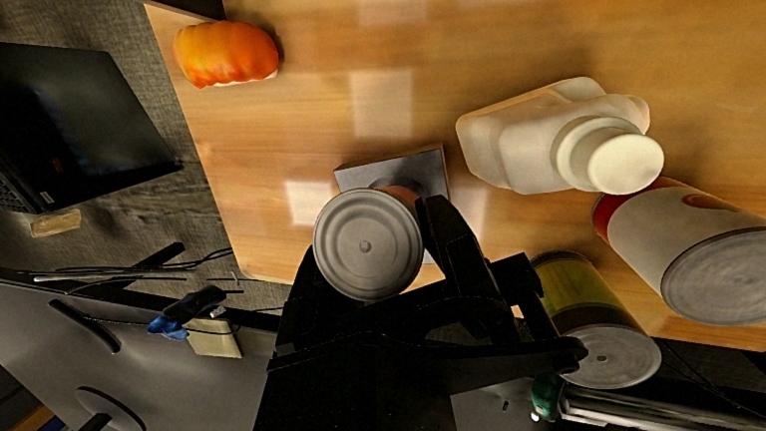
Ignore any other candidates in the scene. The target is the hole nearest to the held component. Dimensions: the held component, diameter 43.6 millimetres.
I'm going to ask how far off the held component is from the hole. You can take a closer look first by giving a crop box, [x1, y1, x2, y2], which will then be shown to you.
[260, 110, 530, 380]
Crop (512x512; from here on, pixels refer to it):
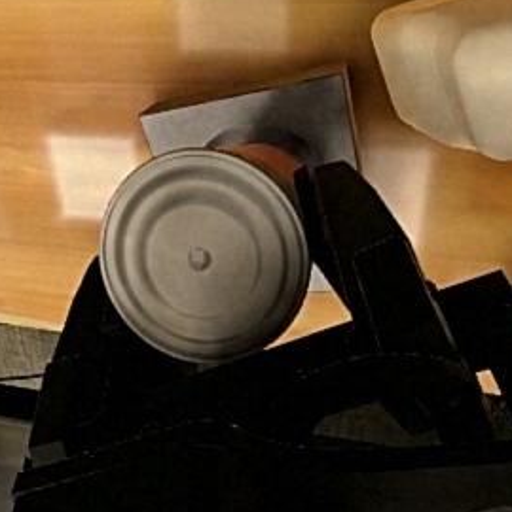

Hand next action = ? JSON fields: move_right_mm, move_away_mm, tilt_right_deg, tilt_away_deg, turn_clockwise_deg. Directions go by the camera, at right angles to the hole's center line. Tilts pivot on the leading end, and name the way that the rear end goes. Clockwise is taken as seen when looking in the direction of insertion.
{"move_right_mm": -2.1, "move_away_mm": -1.2, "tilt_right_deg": 7, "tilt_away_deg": 17, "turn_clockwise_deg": 0}

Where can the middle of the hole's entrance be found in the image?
(259, 192)

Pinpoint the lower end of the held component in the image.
(258, 211)

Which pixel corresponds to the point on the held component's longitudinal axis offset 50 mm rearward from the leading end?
(213, 246)

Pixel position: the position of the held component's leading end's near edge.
(288, 148)

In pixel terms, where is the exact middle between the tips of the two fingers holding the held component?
(237, 240)

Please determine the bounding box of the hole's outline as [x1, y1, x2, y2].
[191, 123, 332, 252]

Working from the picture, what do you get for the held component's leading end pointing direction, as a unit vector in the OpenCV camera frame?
[0.25, -0.13, 0.96]

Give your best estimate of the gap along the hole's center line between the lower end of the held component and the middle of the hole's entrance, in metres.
0.0095 m

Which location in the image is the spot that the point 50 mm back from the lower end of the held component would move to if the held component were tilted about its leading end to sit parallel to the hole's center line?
(217, 311)

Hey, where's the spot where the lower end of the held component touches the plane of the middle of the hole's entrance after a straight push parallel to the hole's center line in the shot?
(264, 198)
